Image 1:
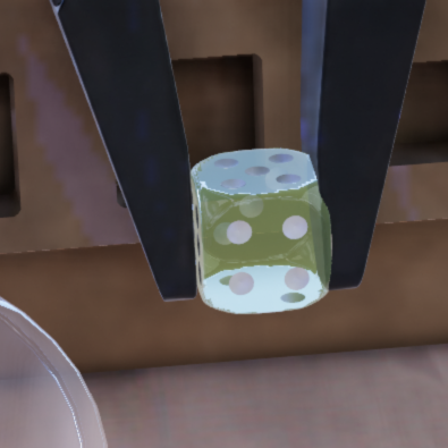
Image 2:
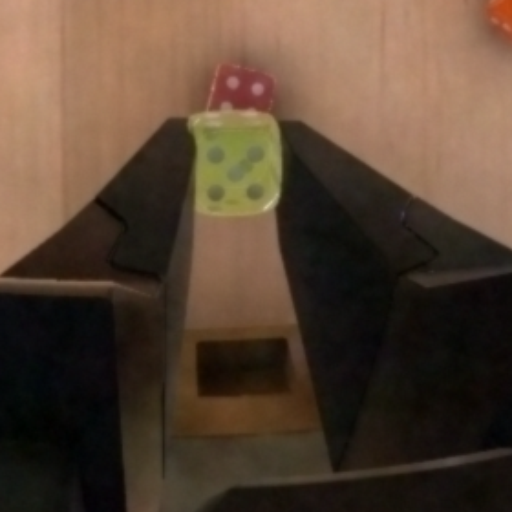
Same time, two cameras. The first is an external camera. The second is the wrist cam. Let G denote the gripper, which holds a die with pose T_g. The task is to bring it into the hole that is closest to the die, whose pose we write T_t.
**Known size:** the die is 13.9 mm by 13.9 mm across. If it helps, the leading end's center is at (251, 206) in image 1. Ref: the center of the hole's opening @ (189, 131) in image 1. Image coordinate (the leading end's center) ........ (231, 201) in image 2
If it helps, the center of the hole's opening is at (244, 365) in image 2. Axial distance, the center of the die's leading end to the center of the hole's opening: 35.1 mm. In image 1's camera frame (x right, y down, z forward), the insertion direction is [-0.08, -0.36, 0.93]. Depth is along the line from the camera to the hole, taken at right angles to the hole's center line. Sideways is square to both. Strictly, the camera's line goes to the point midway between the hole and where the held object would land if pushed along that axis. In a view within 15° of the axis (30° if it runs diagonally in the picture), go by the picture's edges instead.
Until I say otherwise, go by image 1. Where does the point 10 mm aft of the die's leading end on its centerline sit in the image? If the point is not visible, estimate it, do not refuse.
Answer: (263, 241)
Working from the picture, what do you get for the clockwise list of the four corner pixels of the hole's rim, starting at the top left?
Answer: (110, 64), (261, 53), (266, 196), (117, 208)
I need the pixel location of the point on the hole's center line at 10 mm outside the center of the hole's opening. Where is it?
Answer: (200, 157)
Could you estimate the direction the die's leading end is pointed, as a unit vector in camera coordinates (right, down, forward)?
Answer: [-0.06, -0.42, 0.91]
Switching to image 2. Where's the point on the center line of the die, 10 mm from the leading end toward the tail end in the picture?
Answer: (231, 142)
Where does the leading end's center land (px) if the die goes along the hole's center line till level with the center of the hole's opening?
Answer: (232, 374)
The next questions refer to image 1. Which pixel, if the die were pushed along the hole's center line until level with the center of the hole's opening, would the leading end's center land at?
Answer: (209, 110)
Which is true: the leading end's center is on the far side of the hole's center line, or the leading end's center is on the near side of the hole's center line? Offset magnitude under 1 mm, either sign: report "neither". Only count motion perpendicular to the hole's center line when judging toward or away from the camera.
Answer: Near side
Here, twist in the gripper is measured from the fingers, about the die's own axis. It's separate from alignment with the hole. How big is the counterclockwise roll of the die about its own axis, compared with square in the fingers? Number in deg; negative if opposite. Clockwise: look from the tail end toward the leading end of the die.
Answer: -0.7
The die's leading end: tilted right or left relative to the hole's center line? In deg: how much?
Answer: Right, 2.0°
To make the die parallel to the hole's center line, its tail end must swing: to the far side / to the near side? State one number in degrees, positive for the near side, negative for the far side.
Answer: +2.8
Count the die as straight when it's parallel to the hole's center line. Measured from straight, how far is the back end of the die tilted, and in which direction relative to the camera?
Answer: 2.8°, away from the camera
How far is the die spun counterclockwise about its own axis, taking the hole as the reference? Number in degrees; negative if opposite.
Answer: +0.9
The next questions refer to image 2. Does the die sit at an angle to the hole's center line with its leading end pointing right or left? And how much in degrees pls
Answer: Left, 0.7°
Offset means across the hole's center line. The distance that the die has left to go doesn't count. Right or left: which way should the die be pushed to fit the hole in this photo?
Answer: It should be pushed to the right.
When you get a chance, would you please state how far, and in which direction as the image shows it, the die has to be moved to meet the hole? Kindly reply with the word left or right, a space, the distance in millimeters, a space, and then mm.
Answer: right 2 mm
